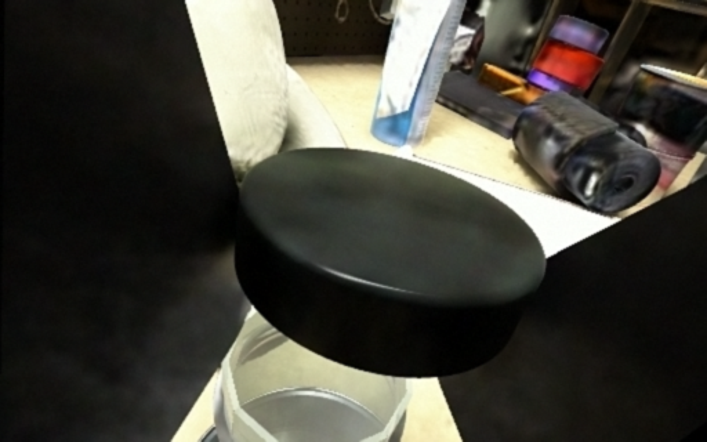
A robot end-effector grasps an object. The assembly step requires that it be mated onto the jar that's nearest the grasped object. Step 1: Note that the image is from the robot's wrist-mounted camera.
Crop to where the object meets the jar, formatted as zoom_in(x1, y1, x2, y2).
zoom_in(180, 22, 600, 442)
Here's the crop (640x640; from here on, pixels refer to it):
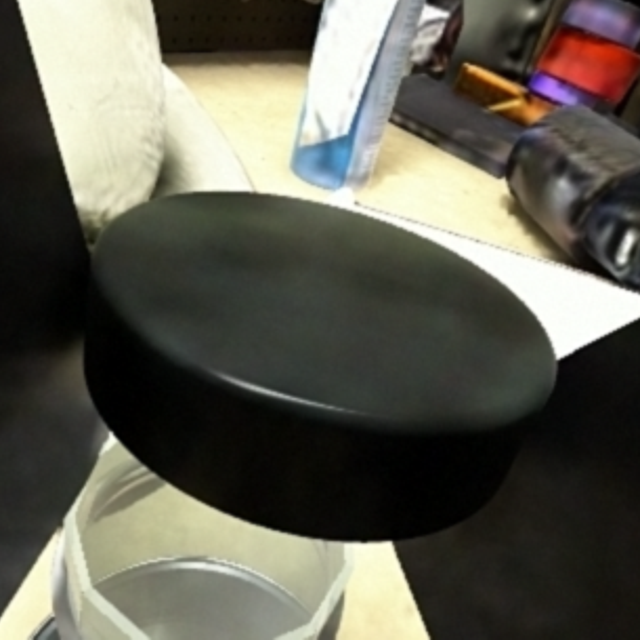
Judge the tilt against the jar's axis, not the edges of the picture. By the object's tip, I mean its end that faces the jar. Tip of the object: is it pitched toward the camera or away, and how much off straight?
Toward, 7.2°
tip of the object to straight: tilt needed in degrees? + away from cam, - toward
+7.2°
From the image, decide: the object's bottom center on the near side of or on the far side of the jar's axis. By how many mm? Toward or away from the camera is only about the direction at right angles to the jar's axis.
0.4 mm to the near side
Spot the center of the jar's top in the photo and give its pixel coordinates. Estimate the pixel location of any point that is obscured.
(216, 507)
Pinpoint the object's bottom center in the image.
(299, 367)
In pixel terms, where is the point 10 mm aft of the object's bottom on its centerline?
(320, 294)
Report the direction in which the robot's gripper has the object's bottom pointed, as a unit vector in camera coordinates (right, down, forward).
[-0.20, 0.86, 0.47]
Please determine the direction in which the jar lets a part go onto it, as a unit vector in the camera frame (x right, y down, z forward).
[-0.19, 0.80, 0.57]
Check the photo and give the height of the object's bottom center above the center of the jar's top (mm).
31.7
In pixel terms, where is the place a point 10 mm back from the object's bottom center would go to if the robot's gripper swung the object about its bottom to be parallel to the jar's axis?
(319, 300)
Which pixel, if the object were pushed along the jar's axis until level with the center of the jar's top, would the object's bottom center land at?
(253, 520)
